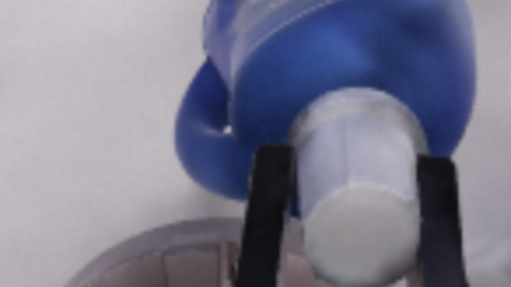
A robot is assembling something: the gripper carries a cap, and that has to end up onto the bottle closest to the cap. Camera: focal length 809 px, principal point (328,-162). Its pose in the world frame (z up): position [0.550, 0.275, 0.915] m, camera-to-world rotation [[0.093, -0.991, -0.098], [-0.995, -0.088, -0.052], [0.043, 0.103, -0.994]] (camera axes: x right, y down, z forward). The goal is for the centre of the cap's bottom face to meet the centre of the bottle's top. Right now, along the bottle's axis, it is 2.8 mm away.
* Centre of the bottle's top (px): (355,142)
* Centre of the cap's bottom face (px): (355,152)
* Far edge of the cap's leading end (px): (365,214)
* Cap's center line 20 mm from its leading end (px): (362,224)
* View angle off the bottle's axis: 27°
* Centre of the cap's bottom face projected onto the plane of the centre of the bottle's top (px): (354,144)
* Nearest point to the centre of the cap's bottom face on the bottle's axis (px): (356,150)

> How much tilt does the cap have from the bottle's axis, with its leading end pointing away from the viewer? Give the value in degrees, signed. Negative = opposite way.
-5

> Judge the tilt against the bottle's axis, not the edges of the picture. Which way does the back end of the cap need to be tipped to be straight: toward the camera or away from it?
The back end needs to be tipped toward the camera.

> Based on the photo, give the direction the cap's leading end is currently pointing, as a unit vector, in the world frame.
[0.09, -0.01, -1.00]

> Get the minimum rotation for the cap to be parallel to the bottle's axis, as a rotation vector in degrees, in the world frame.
[1, 5, 0]

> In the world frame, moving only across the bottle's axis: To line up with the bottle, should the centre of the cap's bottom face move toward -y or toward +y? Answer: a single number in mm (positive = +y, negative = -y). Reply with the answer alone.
0

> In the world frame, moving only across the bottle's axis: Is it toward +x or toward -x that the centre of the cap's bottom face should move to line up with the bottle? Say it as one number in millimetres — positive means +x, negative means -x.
0

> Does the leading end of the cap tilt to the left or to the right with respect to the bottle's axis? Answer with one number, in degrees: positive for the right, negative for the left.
+2
